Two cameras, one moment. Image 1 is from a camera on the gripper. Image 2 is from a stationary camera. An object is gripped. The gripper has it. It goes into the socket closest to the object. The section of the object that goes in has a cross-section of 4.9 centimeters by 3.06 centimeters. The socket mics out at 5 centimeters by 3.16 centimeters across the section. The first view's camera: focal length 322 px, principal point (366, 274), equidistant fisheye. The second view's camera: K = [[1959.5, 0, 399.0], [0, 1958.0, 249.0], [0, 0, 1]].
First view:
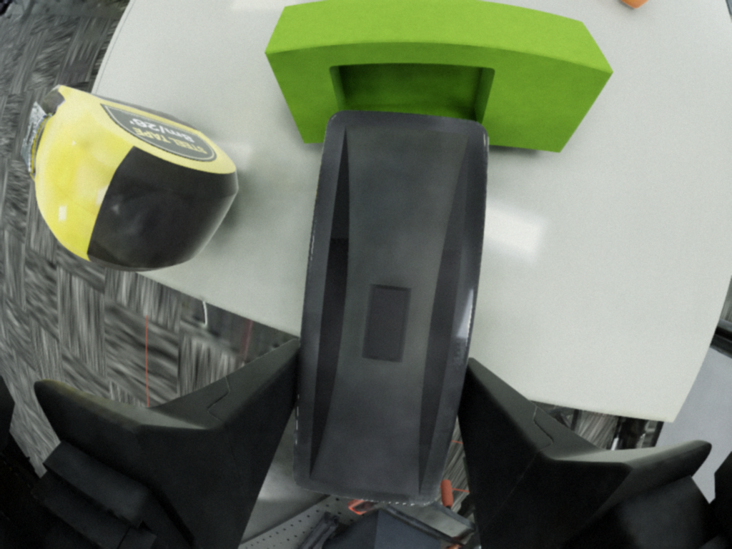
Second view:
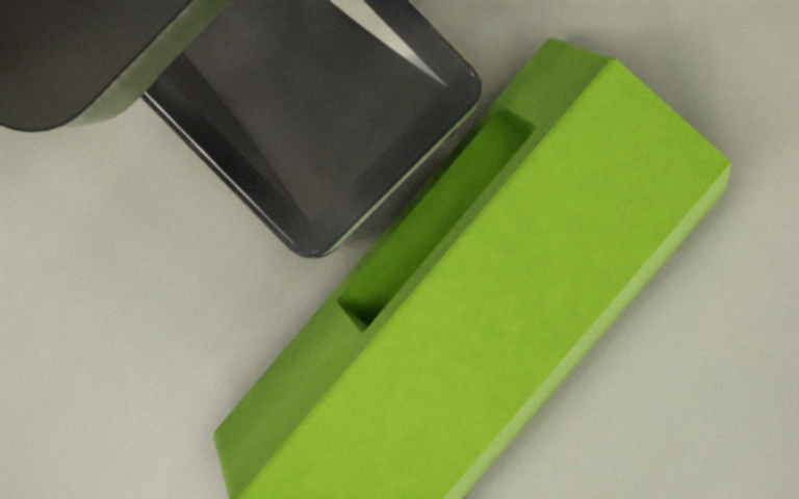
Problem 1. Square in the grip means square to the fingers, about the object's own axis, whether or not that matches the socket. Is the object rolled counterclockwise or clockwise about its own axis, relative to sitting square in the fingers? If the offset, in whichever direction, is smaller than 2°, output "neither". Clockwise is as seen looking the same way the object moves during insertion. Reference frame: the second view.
Counterclockwise
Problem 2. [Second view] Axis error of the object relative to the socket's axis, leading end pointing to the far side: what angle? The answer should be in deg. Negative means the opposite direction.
-14
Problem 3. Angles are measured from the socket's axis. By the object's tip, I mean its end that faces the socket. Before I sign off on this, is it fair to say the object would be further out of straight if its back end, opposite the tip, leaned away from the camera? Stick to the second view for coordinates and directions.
Yes
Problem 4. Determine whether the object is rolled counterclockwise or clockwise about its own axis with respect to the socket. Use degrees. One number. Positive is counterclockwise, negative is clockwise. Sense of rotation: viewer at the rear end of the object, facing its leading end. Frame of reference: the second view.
0
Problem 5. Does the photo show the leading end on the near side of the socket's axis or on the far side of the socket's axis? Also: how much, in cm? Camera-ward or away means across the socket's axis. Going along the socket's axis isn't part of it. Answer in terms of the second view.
Far side, 0.90 cm
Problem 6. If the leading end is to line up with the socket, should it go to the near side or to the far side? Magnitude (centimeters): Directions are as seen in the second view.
Near side, 0.90 cm
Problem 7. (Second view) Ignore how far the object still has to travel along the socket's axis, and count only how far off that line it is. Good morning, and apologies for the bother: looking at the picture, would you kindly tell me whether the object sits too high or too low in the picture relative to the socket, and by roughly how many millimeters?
Too high, by 1.2 mm
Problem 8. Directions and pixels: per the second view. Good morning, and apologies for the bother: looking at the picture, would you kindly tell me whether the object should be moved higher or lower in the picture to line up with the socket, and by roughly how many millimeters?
Lower, by 1.2 mm
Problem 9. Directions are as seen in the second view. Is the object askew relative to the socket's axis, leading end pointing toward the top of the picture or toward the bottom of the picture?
Down
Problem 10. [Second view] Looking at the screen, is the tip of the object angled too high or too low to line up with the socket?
Too low
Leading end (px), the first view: (409, 131)
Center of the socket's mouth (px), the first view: (412, 99)
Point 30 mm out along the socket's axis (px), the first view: (415, 175)
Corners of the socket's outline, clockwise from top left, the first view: (327, 65), (498, 68), (478, 132), (343, 130)
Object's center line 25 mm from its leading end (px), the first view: (403, 202)
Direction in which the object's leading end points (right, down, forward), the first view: [0.11, -0.99, -0.02]
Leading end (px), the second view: (401, 182)
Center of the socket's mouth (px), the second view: (433, 217)
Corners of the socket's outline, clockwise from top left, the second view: (501, 106), (538, 126), (359, 337), (336, 300)
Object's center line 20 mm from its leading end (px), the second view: (328, 108)
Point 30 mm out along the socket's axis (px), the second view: (312, 115)
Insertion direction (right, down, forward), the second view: [0.75, 0.62, 0.24]
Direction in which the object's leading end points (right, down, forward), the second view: [0.70, 0.71, 0.00]
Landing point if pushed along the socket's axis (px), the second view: (428, 205)
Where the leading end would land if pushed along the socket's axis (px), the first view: (409, 117)
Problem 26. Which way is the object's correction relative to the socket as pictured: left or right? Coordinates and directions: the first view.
Right
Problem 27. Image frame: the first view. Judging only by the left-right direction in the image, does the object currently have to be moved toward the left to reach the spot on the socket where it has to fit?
No
